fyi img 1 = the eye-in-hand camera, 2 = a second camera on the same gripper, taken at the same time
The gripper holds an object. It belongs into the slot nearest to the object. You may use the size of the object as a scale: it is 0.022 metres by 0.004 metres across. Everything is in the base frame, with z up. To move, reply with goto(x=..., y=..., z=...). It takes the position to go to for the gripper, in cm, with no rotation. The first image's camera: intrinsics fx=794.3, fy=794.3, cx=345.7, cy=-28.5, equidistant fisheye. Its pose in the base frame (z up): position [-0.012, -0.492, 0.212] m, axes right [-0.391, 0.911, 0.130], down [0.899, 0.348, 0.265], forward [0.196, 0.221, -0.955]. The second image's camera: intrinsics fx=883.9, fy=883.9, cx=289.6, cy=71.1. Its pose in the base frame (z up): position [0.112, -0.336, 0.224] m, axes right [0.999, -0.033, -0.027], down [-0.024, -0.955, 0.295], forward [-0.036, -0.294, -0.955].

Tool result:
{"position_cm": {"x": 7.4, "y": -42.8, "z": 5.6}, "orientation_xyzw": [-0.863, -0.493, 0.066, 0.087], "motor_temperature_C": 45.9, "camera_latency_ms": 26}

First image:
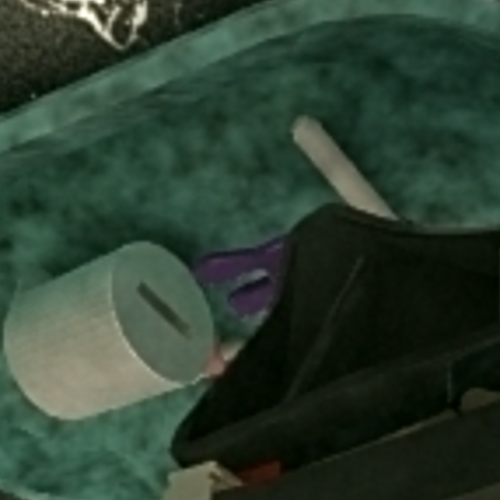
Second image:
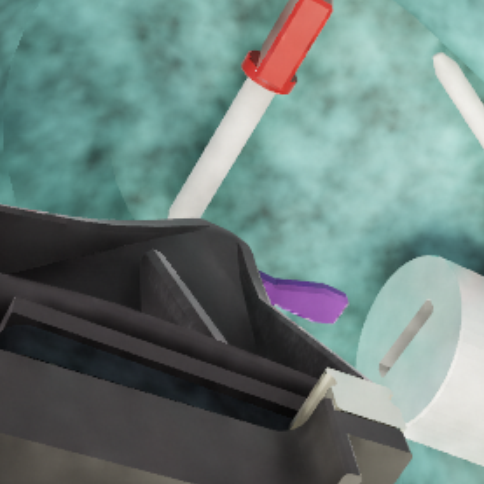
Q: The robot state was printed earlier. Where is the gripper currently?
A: {"x": 7.4, "y": -42.8, "z": 5.6}

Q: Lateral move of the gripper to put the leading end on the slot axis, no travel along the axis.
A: goto(x=7.5, y=-42.4, z=5.0)

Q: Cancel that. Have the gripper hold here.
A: goto(x=7.4, y=-42.8, z=5.6)
